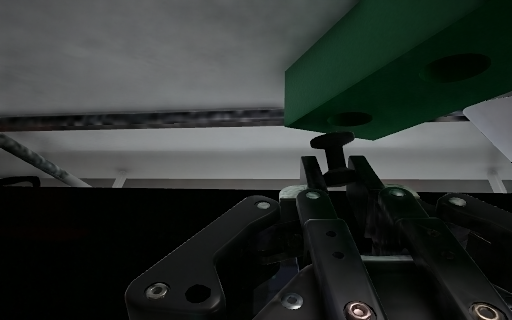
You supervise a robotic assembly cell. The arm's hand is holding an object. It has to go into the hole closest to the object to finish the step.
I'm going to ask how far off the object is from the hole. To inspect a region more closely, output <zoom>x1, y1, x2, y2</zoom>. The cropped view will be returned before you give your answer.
<zoom>250, 70, 390, 210</zoom>
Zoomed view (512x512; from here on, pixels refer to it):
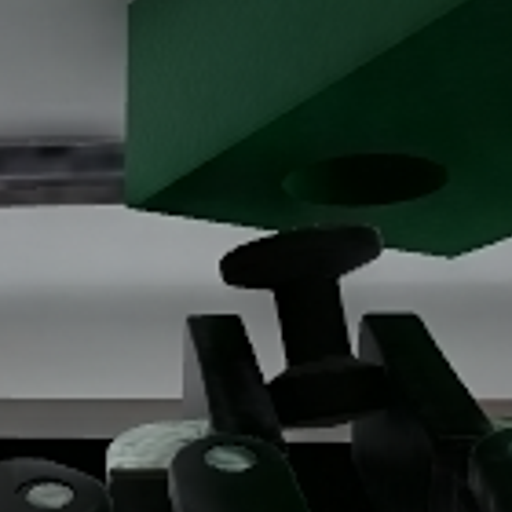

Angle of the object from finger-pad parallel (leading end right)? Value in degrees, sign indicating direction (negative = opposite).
-8

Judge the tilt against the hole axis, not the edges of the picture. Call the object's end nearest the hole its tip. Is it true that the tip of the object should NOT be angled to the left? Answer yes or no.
yes

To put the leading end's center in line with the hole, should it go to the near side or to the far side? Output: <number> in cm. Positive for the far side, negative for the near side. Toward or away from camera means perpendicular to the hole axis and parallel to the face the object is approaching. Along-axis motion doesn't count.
0.5

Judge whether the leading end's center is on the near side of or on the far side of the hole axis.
Near side

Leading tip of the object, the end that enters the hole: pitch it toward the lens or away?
Away

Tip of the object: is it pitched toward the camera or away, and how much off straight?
Toward, 5°

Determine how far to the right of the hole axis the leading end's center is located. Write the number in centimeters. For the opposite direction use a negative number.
-0.8

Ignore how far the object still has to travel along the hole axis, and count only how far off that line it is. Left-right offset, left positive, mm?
8 mm

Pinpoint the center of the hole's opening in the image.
x=364, y=181

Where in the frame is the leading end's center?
x=297, y=244

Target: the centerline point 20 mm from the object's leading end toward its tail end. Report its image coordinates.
x=327, y=403

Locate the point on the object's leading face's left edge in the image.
x=217, y=259

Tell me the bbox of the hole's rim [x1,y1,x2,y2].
[283, 153, 448, 206]

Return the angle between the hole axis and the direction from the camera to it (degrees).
71 degrees

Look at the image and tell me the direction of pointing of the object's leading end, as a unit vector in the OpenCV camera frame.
[-0.14, -0.97, 0.17]

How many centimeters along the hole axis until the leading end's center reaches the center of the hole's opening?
0.9 cm

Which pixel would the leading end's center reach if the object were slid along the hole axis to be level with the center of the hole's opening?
x=296, y=172
